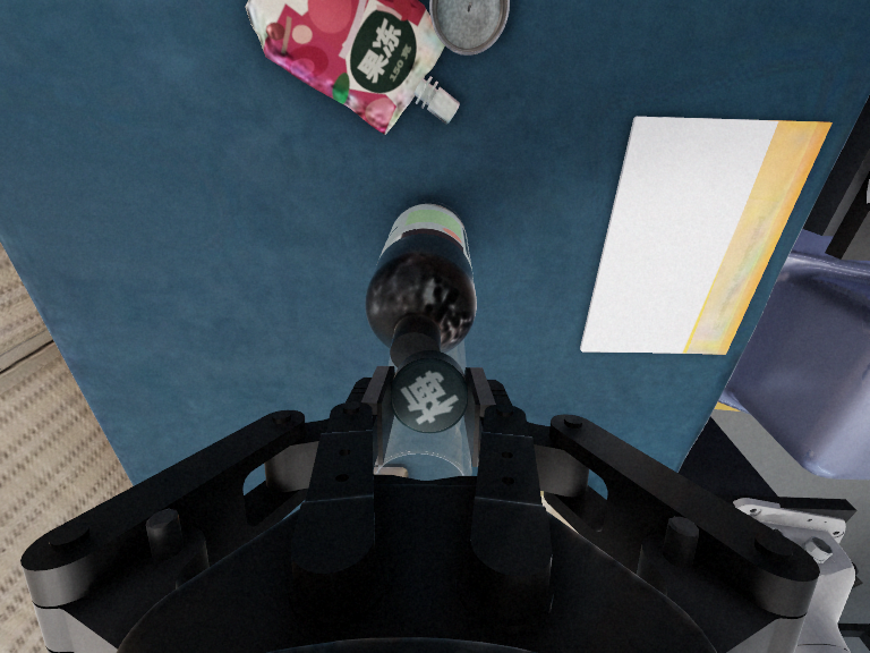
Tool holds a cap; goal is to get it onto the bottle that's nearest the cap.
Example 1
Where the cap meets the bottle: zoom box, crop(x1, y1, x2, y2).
crop(360, 300, 530, 470)
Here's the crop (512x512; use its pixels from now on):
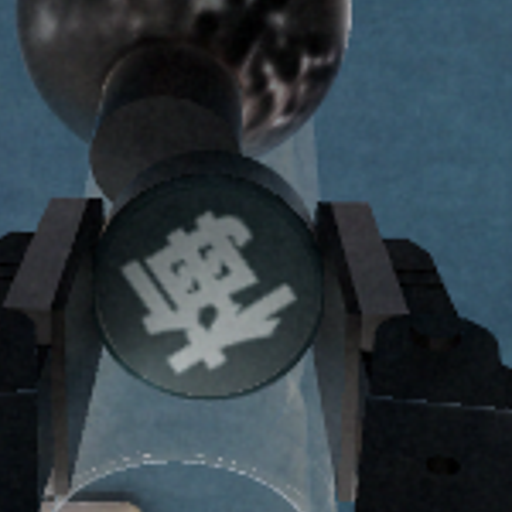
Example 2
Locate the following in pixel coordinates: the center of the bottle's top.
(165, 161)
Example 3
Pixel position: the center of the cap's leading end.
(209, 256)
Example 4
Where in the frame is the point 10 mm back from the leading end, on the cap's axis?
(208, 280)
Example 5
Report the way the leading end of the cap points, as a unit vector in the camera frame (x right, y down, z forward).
[0.00, -0.16, 0.99]
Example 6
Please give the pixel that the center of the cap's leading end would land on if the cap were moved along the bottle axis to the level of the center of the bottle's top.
(214, 144)
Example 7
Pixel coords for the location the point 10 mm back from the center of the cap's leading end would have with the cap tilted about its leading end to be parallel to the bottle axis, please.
(206, 305)
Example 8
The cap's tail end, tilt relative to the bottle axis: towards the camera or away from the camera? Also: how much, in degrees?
21 degrees towards
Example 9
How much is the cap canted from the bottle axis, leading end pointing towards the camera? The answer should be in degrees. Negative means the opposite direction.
-21
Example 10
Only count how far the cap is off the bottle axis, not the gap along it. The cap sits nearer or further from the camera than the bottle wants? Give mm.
Nearer, 4 mm.
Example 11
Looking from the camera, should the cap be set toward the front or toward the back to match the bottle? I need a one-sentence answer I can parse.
It should be set toward the back.
